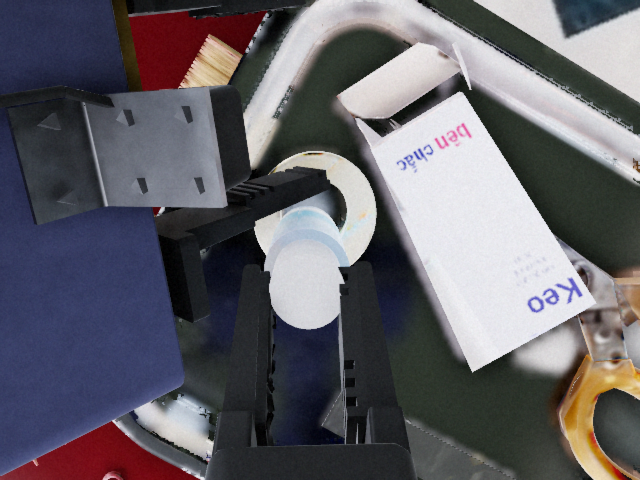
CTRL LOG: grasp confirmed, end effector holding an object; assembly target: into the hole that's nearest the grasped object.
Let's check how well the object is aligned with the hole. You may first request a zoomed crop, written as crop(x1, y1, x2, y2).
crop(220, 140, 370, 290)
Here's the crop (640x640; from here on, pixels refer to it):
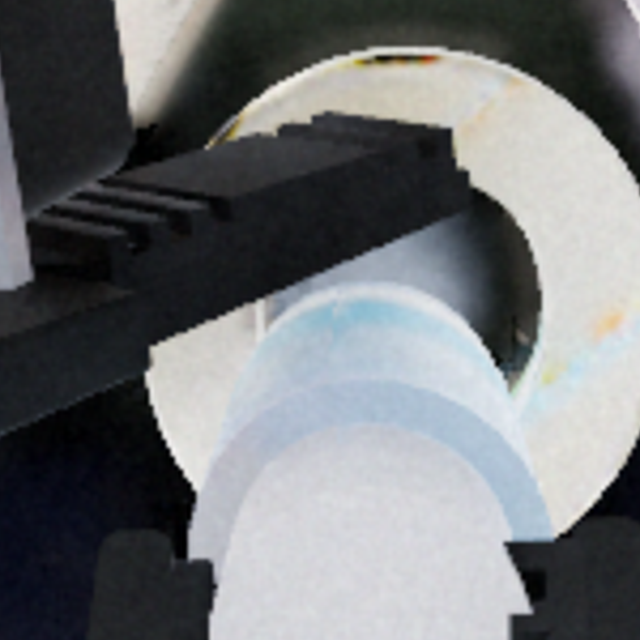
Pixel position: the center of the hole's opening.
(404, 323)
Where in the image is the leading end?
(372, 412)
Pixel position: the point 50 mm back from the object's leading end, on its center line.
(371, 522)
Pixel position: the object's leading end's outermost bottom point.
(372, 543)
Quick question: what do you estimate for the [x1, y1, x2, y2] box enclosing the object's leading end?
[240, 281, 503, 541]
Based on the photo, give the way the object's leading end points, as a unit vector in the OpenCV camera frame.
[-0.02, -0.14, 0.99]
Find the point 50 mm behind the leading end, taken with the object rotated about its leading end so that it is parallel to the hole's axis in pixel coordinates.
(378, 519)
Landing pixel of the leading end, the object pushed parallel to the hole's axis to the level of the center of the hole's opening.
(369, 369)
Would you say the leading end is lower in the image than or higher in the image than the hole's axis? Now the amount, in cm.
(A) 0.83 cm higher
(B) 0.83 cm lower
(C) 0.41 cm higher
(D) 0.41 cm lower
D
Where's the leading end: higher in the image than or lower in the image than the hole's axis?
Lower
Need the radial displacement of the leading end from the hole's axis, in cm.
0.52 cm
